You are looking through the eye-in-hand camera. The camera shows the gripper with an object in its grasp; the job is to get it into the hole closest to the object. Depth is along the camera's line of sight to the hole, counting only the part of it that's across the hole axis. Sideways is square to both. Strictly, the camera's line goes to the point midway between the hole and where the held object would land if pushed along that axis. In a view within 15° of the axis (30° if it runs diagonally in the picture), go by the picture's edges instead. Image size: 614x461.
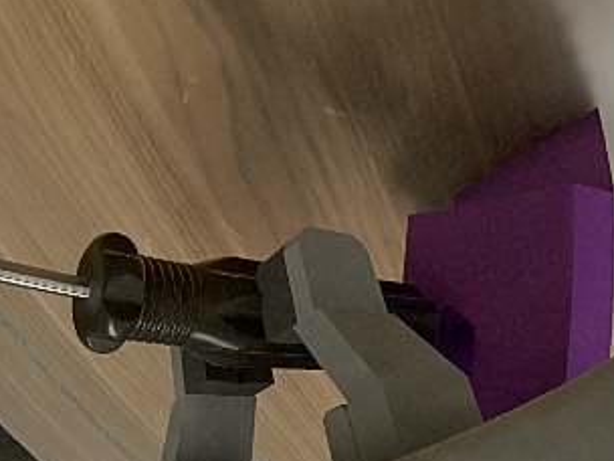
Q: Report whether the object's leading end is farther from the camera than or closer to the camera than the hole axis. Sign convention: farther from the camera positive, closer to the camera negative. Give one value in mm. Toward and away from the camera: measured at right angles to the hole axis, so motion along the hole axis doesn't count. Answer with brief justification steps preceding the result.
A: Leading end at (414, 326), hole at (444, 350)
Gap along the axis ≈ 2.7 mm
Pushed straight in, it lands at (422, 327)
Its miss has a component of 24.1 px farther from the camera
Scale that way ≈ 2.41 px/mm
Offset = 24.1 / 2.41 = 10.0 mm
Answer: 10.0
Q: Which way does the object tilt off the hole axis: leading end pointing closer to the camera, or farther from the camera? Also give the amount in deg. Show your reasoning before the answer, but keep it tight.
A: If it were straight, the object would be seen about 53° from end-on
It's seen about 40° from end-on
Its rear end leans 53 - 40 = 13° closer to the camera, so its leading end points farther from the camera
Answer: Farther, 13°
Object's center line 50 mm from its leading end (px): (258, 314)
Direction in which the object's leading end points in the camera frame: [0.79, 0.31, 0.53]
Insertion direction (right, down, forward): [0.90, 0.25, 0.35]
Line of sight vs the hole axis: 50°
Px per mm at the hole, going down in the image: 3.9
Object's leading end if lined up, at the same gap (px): (436, 350)
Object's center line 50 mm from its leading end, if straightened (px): (235, 311)
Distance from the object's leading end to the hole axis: 11.8 mm
